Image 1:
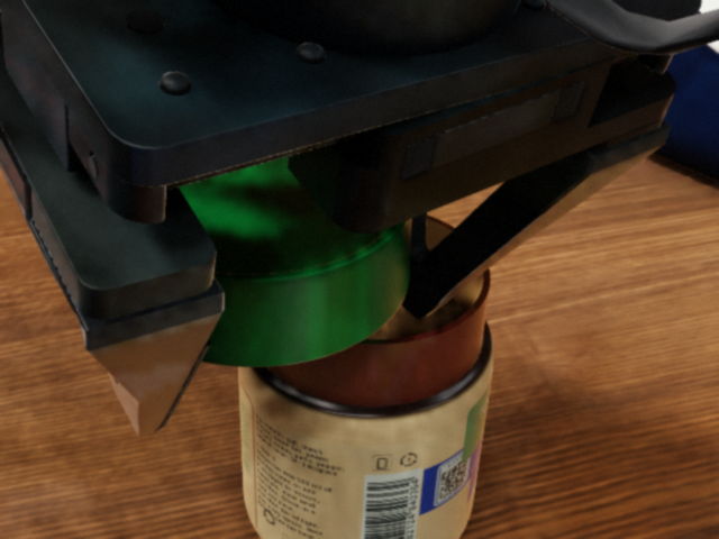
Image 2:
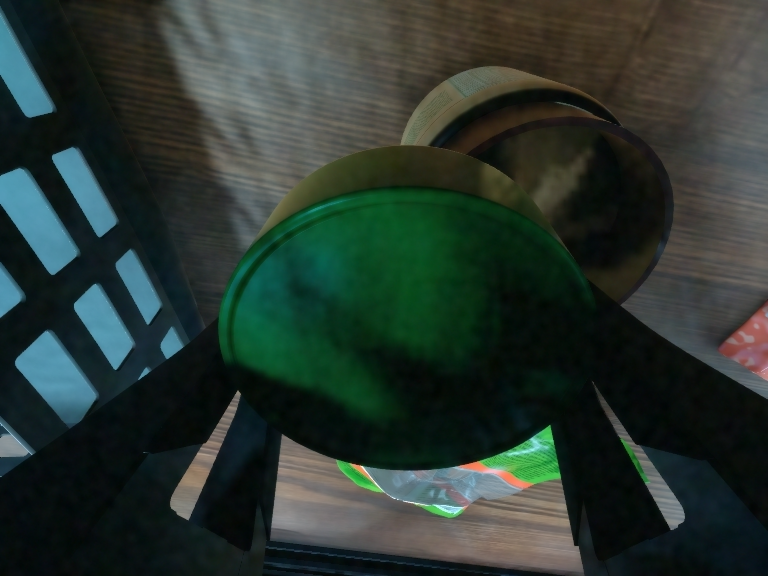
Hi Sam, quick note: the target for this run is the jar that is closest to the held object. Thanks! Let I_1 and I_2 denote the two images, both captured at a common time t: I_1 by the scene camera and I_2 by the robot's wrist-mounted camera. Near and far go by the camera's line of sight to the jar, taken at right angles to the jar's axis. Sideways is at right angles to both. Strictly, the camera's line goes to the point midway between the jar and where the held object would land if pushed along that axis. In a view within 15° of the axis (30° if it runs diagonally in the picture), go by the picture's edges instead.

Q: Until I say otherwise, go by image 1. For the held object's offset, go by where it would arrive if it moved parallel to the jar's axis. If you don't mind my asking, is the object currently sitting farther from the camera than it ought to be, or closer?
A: closer
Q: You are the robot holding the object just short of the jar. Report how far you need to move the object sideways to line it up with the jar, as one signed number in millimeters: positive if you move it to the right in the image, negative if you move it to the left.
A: +25.4 mm
